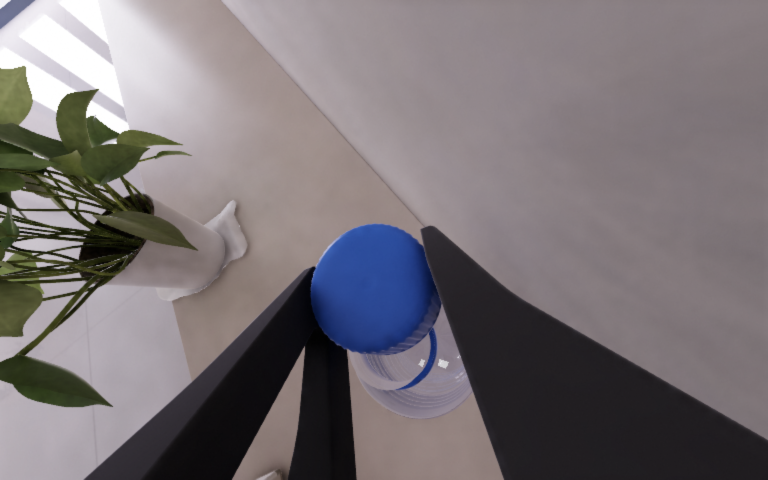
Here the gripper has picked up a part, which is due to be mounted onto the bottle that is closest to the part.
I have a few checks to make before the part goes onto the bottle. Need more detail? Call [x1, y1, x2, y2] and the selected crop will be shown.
[230, 160, 540, 470]
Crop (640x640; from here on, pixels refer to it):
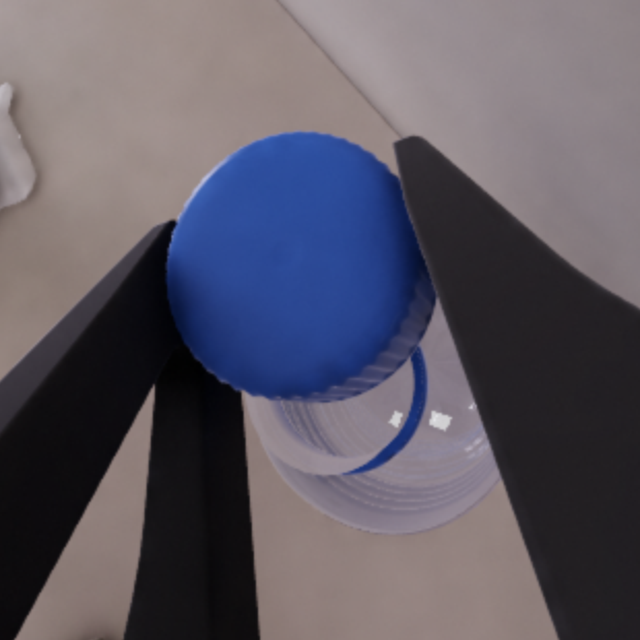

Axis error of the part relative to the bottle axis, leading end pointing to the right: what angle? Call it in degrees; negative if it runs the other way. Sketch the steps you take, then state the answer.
Leading end at [318, 273]
10 mm back along its center line: [291, 256]
If it were straight, that would be at [293, 260]
The difference has a component of 2.2 px to the left
At about 8.74 px/mm, that's 2.2 / 8.74 = 0.3 mm
Its rear end leans asin(0.3 / 10) = 2° that way, so its leading end points to the right
=> 2

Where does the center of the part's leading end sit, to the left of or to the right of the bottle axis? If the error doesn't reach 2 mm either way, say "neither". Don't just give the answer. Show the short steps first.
Leading end at [318, 273], bottle at [321, 379]
Gap along the axis ≈ 19.7 mm
Pushed straight on, it lands at [352, 291]
Its miss has a component of 31.7 px to the right
Scale that way ≈ 6.21 px/mm
Offset = 31.7 / 6.21 = 5.1 mm
=> right

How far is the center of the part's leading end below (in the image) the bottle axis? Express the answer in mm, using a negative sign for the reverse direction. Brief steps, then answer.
Leading end at [318, 273], bottle at [321, 379]
Gap along the axis ≈ 19.7 mm
Pushed straight on, it lands at [352, 291]
Its miss has a component of 88.6 px toward the top of the picture
Scale that way ≈ 6.71 px/mm
Offset = 88.6 / 6.71 = 13.2 mm
=> -13.2
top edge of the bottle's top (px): [321, 293]
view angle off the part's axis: 20°
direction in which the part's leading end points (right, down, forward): [0.30, 0.37, 0.88]
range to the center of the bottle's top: 8.7 cm
